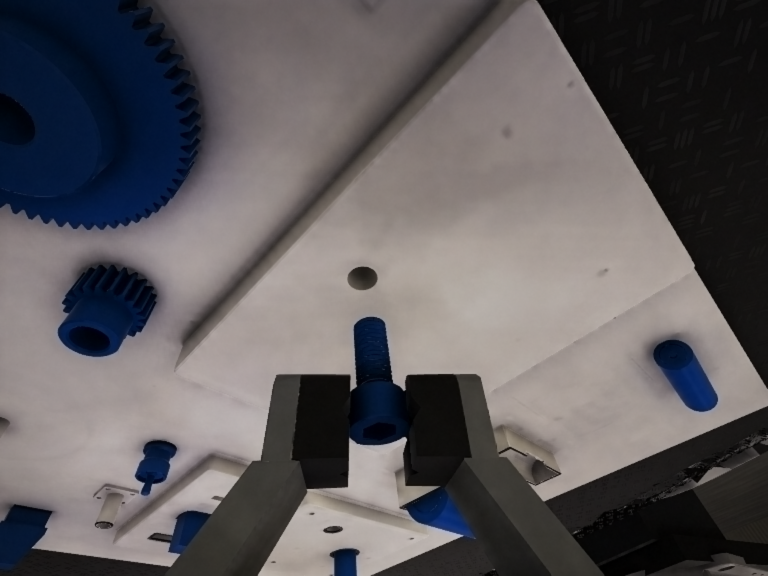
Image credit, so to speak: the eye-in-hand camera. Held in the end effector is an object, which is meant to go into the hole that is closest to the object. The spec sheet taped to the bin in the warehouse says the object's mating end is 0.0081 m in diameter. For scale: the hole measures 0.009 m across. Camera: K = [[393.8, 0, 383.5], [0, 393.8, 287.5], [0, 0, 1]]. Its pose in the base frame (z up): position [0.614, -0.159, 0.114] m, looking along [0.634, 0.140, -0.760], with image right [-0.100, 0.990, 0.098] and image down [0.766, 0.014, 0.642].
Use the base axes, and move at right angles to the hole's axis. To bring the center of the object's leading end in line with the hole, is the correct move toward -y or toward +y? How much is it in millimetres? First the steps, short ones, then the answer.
Move to the right ≈ -0.7 mm, along [-0.14, 0.99, 0.00]
Move further from the camera ≈ 3.2 mm, along [0.99, 0.14, 0.00]
y: -0.7 × 0.99 + 3.2 × 0.14 = -0.2 mm
=> -y, 0.2 mm
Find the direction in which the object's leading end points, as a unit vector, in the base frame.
[-0.06, 0.00, -1.00]
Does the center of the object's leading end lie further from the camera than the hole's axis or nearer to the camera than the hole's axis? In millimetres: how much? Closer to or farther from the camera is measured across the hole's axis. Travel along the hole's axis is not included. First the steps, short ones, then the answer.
Leading end at (369, 326), hole at (362, 278)
Gap along the axis ≈ 23.4 mm
Pushed straight in, it lands at (363, 270)
Its miss has a component of 8.4 px nearer to the camera
Scale that way ≈ 2.62 px/mm
Offset = 8.4 / 2.62 = 3.2 mm
=> Nearer, 3.2 mm
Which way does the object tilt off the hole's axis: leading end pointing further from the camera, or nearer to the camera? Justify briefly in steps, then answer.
If it were straight, the object would be seen about 46° from end-on
It's seen about 49° from end-on
Its tail end leans 49 - 46 = 3° further from the camera, so its leading end points nearer to the camera
=> Nearer
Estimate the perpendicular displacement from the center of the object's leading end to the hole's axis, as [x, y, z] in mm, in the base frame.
[3.3, -0.2, 0.0]
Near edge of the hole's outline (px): (361, 267)
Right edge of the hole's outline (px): (377, 277)
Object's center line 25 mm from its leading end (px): (377, 417)
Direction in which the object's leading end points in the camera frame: [-0.10, -0.68, 0.72]
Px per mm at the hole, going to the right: 3.3
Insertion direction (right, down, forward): [-0.10, -0.64, 0.76]
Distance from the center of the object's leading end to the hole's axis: 3.3 mm
